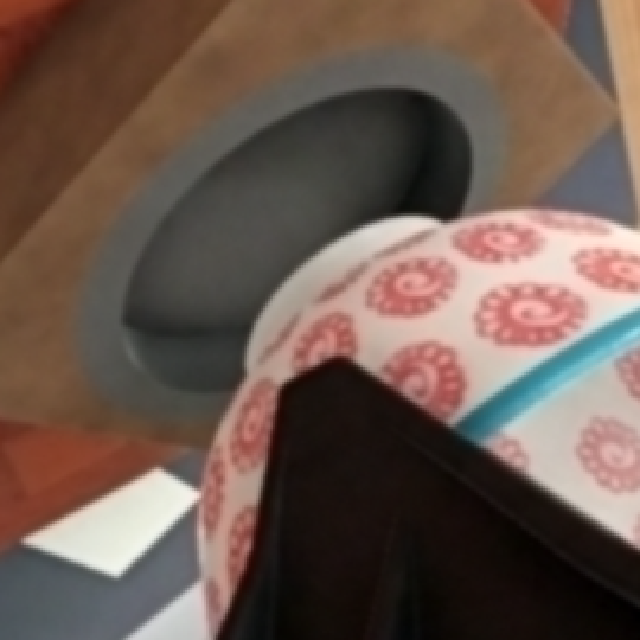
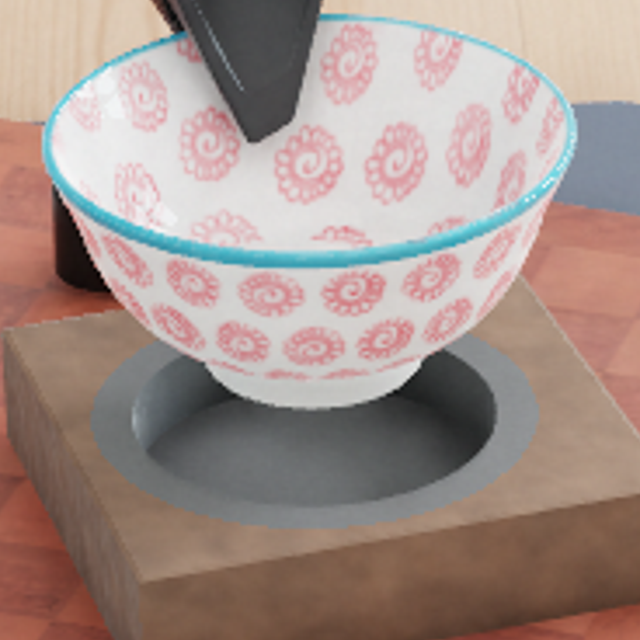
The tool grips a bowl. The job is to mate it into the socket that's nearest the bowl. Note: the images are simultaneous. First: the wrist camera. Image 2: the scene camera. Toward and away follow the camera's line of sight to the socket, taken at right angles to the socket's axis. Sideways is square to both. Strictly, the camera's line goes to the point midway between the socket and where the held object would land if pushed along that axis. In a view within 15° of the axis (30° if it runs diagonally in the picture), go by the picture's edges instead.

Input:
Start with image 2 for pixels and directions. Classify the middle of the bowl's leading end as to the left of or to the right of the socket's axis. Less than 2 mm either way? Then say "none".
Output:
none
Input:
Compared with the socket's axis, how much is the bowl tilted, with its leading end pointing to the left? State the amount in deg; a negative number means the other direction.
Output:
-0.5
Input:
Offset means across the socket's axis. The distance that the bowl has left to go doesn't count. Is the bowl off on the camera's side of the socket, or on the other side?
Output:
the camera's side
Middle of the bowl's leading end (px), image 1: (353, 307)
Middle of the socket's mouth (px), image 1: (309, 253)
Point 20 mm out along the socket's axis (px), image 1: (361, 320)
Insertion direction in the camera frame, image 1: [-0.52, -0.62, 0.59]
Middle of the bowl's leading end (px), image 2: (314, 356)
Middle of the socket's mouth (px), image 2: (314, 412)
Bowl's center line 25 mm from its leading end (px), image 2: (311, 260)
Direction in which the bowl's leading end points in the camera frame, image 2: [0.03, 0.87, 0.50]
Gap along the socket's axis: 15.9 mm
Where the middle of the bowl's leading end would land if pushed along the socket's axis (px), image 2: (315, 416)
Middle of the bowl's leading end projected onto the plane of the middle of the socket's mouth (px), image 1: (312, 255)
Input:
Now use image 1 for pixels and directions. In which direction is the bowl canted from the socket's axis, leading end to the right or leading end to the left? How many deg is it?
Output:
Right, 0.5 degrees
